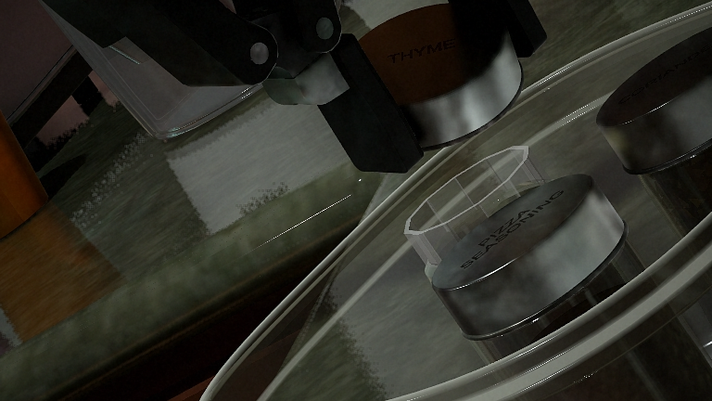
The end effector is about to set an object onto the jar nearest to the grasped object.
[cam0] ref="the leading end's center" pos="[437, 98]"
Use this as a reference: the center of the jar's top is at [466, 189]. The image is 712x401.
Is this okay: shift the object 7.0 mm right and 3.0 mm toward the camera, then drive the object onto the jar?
No. That move goes the wrong way. Swing the object's rear end 13° left and 22° away from the camera, pivoting on its leading end. Shift the object 7.0 mm left and 3.0 mm toward the camera. Then guide it straight on.
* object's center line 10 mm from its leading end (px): [426, 66]
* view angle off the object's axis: 57°
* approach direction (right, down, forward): [0.56, 0.80, 0.22]
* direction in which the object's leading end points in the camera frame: [0.30, 0.77, 0.56]
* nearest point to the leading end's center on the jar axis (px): [416, 116]
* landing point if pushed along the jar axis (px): [487, 171]
